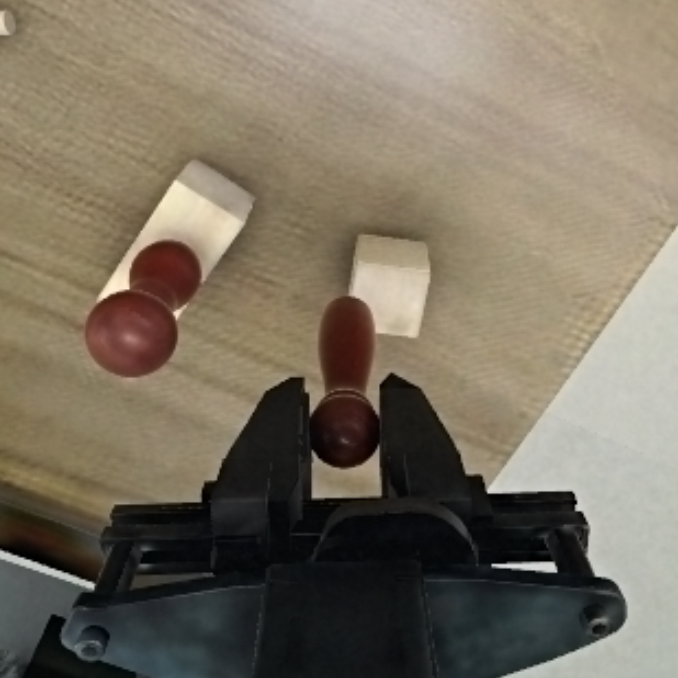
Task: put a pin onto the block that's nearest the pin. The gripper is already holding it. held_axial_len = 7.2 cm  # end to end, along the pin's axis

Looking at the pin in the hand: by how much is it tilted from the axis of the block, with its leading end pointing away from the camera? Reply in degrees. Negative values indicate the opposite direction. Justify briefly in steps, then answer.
If it were straight, the pin would be seen about 30° from end-on
It's seen about 26° from end-on
Its rear end leans 30 - 26 = 4° nearer to the camera, so its leading end points further from the camera
Answer: +4

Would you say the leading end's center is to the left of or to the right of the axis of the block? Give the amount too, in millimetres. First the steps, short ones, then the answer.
Leading end at (347, 318), block at (388, 301)
Gap along the axis ≈ 23.3 mm
Pushed straight on, it lands at (347, 287)
Its miss has a component of 39.8 px to the left
Scale that way ≈ 2.63 px/mm
Offset = 39.8 / 2.63 = 15.1 mm
Answer: left, 15.1 mm

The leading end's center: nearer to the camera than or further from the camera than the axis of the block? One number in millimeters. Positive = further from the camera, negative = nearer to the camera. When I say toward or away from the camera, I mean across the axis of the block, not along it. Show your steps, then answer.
Leading end at (347, 318), block at (388, 301)
Gap along the axis ≈ 23.3 mm
Pushed straight on, it lands at (347, 287)
Its miss has a component of 16.1 px nearer to the camera
Scale that way ≈ 2.34 px/mm
Offset = 16.1 / 2.34 = 6.9 mm
Answer: -6.9
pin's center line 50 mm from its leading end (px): (345, 400)
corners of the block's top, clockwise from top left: (356, 262), (431, 272), (418, 339), (346, 330)
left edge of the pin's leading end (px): (321, 319)
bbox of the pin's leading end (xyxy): [321, 294, 373, 342]
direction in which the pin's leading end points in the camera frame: [0.00, -0.29, 0.96]
